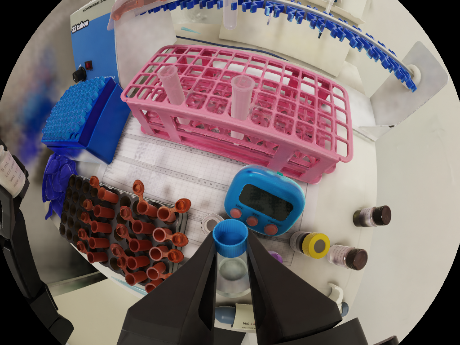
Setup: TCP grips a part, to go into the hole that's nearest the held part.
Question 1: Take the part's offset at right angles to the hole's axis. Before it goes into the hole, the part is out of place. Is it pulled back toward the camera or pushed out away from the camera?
Pulled back
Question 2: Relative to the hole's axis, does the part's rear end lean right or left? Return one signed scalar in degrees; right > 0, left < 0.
-1
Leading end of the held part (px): (231, 244)
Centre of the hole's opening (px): (232, 268)
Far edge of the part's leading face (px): (230, 232)
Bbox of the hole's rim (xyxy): [218, 256, 246, 280]
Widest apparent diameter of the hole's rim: 28 px
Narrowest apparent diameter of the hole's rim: 24 px
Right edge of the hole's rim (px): (246, 267)
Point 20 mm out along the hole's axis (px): (232, 257)
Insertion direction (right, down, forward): [0.03, 0.85, 0.53]
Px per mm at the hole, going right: 1.2
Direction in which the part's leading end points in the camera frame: [0.04, 0.84, 0.53]
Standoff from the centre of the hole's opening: 0.0406 m
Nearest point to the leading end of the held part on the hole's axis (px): (231, 242)
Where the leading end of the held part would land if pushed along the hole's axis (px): (232, 269)
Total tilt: 1°
